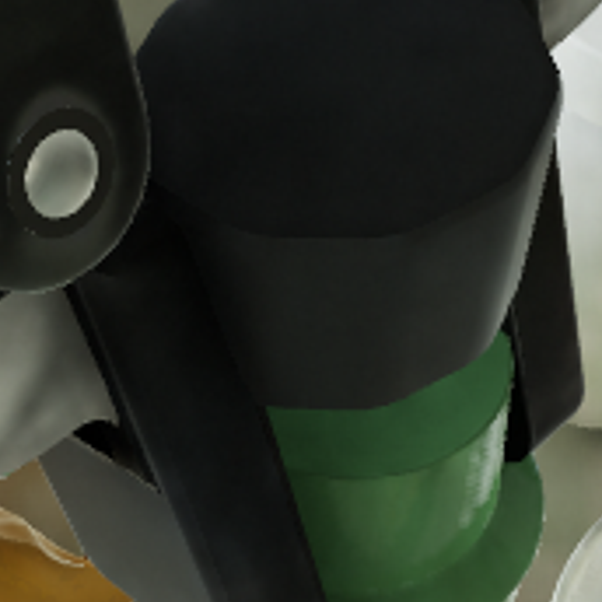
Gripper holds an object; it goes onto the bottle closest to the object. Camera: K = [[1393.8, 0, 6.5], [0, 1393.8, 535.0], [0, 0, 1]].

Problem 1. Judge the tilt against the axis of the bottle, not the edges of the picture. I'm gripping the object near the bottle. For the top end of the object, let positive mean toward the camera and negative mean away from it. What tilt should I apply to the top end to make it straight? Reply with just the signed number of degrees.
-4
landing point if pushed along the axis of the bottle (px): [320, 365]
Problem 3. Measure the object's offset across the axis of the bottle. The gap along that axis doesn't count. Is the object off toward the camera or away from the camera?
toward the camera
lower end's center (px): [322, 265]
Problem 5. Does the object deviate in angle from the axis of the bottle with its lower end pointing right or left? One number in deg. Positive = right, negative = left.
-1
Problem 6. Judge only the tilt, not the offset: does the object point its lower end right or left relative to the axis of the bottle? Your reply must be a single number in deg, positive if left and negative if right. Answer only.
1
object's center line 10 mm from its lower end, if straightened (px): [325, 135]
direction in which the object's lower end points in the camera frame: [0.16, 0.50, 0.85]
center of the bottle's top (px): [354, 357]
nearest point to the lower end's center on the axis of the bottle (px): [359, 256]
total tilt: 4 deg
